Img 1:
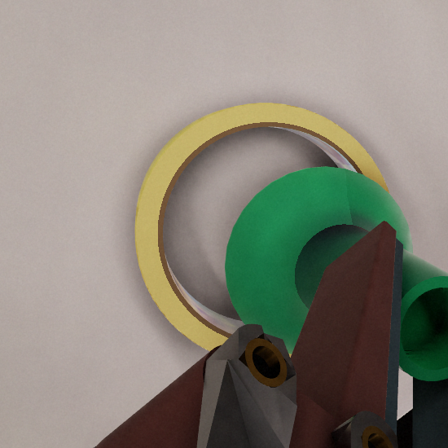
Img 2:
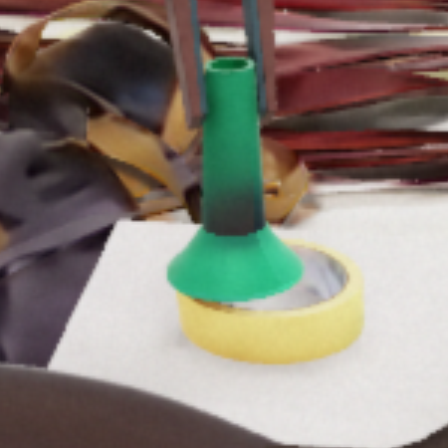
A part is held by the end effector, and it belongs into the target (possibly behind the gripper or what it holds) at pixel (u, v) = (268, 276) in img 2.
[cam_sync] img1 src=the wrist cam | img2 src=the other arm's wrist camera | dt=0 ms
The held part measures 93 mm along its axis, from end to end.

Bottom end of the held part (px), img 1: (323, 260)
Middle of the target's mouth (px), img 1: (279, 233)
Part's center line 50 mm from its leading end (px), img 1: (368, 291)
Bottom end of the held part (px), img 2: (235, 273)
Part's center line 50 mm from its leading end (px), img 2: (231, 165)
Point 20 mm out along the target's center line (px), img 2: (269, 236)
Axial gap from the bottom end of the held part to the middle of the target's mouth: 4.4 mm
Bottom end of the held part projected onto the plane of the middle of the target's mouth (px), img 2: (235, 281)
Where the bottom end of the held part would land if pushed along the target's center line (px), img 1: (320, 259)

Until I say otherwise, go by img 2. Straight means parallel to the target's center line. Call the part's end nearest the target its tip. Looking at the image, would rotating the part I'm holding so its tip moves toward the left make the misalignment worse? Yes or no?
No

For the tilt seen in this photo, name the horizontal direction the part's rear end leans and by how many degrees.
Left, 2°

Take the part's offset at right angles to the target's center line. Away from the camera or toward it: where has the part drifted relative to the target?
Toward it

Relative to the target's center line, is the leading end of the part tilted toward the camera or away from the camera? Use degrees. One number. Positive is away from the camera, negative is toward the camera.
-2

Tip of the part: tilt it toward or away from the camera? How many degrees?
Away, 2°
